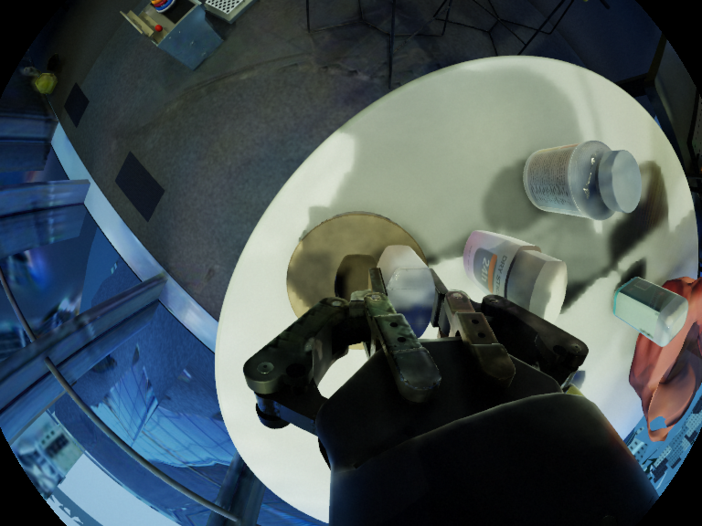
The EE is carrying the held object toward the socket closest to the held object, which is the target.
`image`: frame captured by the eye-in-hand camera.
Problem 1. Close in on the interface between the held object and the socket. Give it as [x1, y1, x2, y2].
[280, 150, 500, 370]
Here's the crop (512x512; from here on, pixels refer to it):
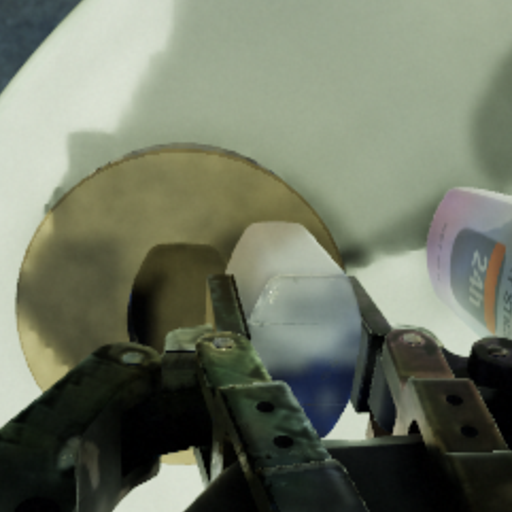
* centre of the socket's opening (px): [181, 321]
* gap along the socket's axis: 5.0 mm
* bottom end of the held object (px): [271, 295]

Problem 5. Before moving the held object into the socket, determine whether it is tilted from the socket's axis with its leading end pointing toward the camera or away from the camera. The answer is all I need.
toward

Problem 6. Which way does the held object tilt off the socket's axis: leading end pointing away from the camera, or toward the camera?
toward
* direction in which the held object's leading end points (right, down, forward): [-0.02, -0.35, 0.94]
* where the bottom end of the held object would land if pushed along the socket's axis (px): [269, 290]
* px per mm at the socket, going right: 3.3

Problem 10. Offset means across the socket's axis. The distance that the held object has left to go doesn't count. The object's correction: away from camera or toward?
Away from the camera.

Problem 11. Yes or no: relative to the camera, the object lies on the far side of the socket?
No

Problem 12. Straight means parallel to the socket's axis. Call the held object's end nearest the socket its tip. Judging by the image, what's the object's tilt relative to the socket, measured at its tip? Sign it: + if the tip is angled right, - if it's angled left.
-2°
